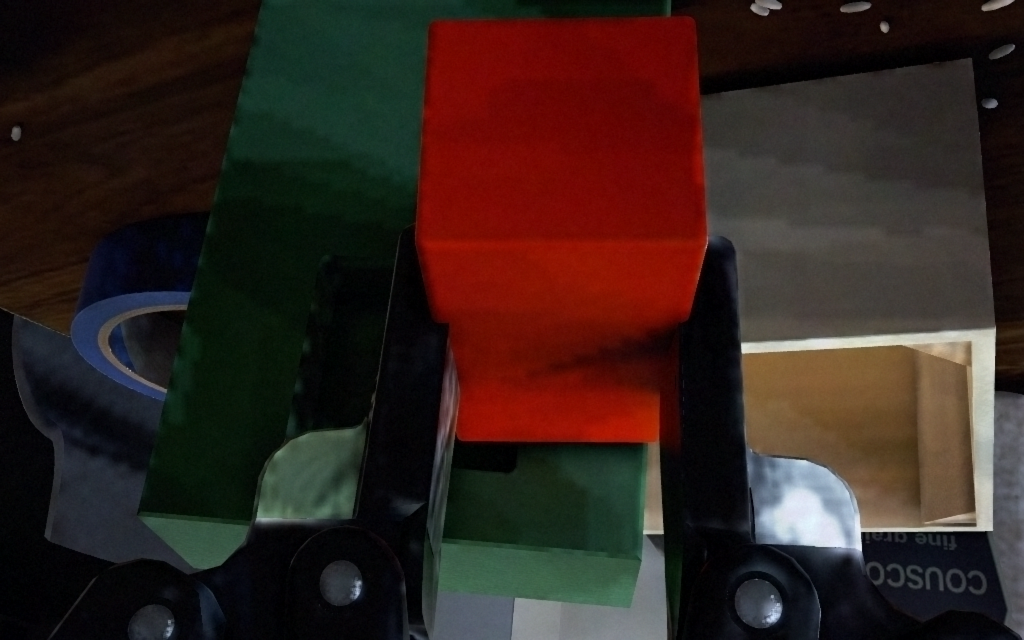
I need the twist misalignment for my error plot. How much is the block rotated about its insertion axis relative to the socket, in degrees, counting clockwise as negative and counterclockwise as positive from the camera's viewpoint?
4.6°

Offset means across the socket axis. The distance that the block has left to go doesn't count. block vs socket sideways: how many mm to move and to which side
22 mm, left

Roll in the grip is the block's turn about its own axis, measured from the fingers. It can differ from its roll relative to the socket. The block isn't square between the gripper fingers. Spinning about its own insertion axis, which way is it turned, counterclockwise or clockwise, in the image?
counterclockwise

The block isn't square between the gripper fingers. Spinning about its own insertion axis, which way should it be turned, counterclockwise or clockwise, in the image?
clockwise

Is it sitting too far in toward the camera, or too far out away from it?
Too far in toward the camera

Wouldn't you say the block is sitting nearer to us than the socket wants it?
Yes
